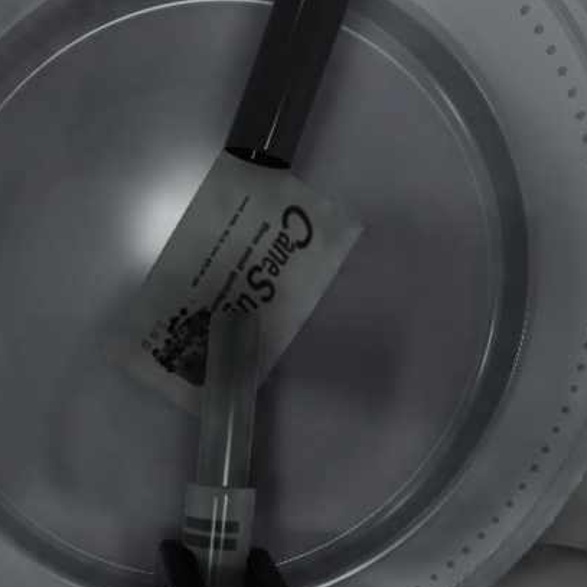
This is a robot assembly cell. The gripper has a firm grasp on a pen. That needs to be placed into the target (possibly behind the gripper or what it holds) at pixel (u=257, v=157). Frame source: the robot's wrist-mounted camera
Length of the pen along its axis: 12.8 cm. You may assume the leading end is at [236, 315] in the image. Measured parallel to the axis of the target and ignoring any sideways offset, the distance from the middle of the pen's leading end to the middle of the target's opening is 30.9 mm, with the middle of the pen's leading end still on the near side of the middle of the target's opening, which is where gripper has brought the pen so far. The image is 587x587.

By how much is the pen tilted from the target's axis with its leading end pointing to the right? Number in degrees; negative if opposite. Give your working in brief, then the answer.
Leading end at [236, 315]
50 mm back along its center line: [215, 549]
If it were straight, that would be at [159, 528]
The difference has a component of 57.1 px to the right
At about 4.51 px/mm, that's 57.1 / 4.51 = 12.7 mm
Its tail end leans asin(12.7 / 50) = 15° that way, so its leading end points to the left
So: -15
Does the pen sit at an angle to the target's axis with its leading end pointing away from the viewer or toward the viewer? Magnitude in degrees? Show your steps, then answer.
If it were straight, the pen would be seen about 90° from end-on
It's seen about 80° from end-on
Its tail end leans 90 - 80 = 10° toward the viewer, so its leading end points away from the viewer
So: 10° away
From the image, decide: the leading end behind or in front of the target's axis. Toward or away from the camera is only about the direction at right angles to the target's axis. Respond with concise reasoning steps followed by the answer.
Leading end at [236, 315], target at [257, 157]
Gap along the axis ≈ 30.9 mm
Pushed straight in, it lands at [292, 162]
Its miss has a component of 4.9 px toward the viewer
Scale that way ≈ 0.98 px/mm
Offset = 4.9 / 0.98 = 5.0 mm
So: in front
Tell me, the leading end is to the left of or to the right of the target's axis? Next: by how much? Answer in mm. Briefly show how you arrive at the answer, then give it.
Leading end at [236, 315], target at [257, 157]
Gap along the axis ≈ 30.9 mm
Pushed straight in, it lands at [292, 162]
Its miss has a component of 34.9 px to the right
Scale that way ≈ 4.97 px/mm
Offset = 34.9 / 4.97 = 7.0 mm
So: 7.0 mm right
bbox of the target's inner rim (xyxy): [225, 146, 290, 169]
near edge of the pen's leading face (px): [237, 311]
